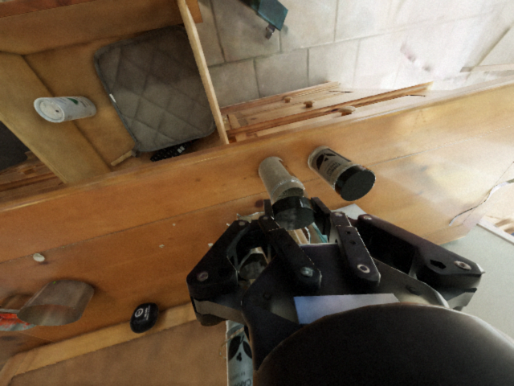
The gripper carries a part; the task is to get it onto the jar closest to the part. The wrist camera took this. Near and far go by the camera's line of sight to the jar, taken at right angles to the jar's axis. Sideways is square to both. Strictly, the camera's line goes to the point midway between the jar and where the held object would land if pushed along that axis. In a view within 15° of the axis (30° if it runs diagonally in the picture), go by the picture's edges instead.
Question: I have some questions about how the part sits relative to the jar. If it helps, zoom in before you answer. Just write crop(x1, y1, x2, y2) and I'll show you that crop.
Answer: crop(230, 160, 330, 260)
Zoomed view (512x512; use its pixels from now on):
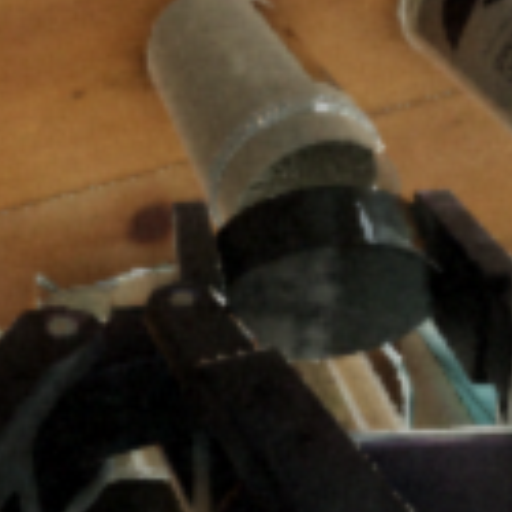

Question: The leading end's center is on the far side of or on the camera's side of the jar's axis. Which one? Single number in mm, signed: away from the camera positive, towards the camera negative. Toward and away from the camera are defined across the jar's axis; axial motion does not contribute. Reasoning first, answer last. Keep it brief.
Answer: Leading end at [315, 252], jar at [316, 212]
Gap along the axis ≈ 20.7 mm
Pushed straight on, it lands at [280, 192]
Its miss has a component of 35.5 px towards the camera
Scale that way ≈ 3.36 px/mm
Offset = 35.5 / 3.36 = 10.6 mm
=> -10.6

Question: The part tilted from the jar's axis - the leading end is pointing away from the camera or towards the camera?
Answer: towards
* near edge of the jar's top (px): [281, 152]
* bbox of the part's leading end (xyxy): [205, 183, 430, 308]
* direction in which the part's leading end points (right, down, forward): [-0.02, -0.78, 0.63]
